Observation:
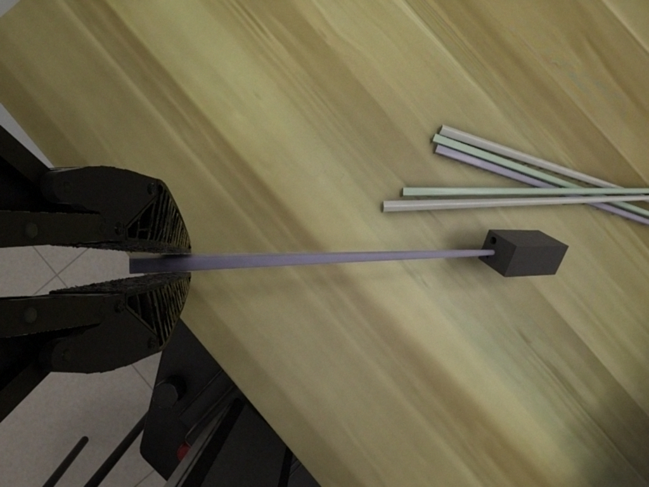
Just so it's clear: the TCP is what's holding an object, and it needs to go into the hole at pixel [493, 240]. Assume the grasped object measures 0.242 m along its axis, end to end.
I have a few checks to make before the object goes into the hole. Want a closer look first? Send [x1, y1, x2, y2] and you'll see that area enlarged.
[440, 210, 540, 310]
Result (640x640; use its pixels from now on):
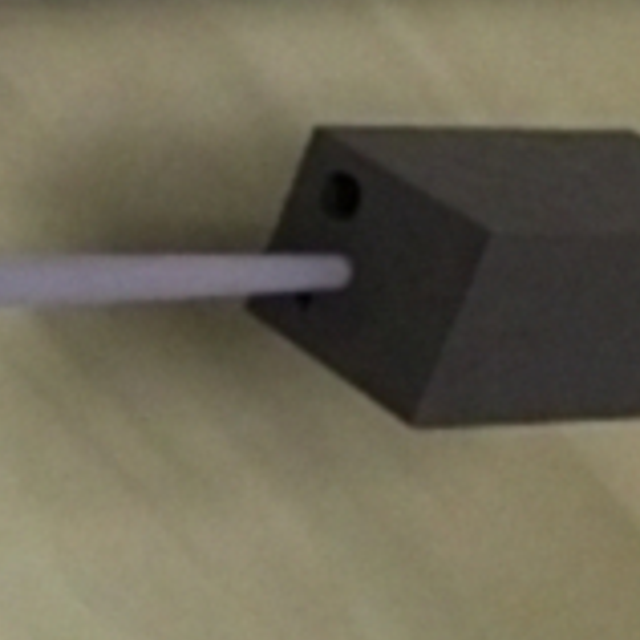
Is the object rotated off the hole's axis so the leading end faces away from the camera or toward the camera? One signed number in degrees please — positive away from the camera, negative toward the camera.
3
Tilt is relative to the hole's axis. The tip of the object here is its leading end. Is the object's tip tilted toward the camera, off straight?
No.
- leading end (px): [340, 271]
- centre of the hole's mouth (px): [340, 196]
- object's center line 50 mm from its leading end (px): [11, 282]
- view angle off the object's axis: 41 degrees
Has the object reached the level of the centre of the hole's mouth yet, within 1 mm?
yes
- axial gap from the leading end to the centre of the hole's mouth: 0.2 mm
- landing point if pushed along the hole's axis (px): [341, 271]
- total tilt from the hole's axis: 3 degrees
